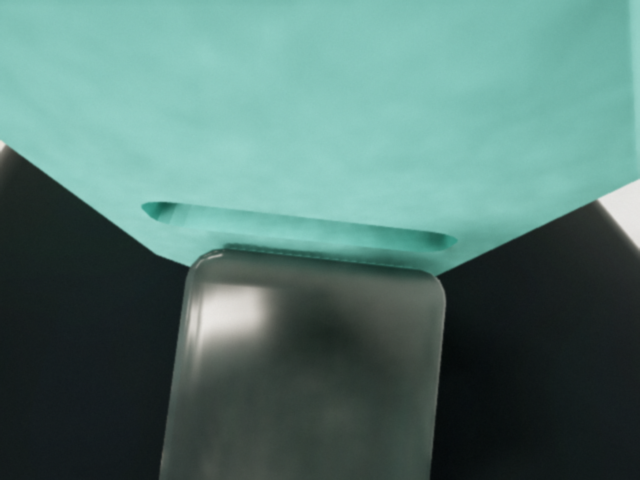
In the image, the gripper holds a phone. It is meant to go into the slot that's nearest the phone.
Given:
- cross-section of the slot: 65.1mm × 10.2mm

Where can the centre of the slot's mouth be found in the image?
(309, 230)

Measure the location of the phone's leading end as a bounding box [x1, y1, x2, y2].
[204, 245, 439, 271]

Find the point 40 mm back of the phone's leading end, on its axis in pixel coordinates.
(309, 421)

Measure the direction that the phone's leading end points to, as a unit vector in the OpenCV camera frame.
[0.11, -0.99, 0.04]

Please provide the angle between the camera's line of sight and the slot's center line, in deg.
62 degrees

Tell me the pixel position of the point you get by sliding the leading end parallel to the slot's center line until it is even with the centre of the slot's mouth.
(327, 251)

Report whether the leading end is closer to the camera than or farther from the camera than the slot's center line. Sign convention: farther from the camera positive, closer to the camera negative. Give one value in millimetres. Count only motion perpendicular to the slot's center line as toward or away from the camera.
10.6

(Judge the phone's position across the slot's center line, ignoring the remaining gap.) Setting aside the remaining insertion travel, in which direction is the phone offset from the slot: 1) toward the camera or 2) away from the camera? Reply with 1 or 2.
2

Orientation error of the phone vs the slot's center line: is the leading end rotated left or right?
Right

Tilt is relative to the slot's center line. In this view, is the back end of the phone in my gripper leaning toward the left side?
Yes

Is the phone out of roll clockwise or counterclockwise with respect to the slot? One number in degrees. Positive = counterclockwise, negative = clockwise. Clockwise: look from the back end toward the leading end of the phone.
-1

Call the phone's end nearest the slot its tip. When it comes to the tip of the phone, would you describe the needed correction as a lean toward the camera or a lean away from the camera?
Away

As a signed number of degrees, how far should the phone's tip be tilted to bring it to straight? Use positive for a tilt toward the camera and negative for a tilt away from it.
-24°

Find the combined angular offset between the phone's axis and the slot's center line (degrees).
24 degrees
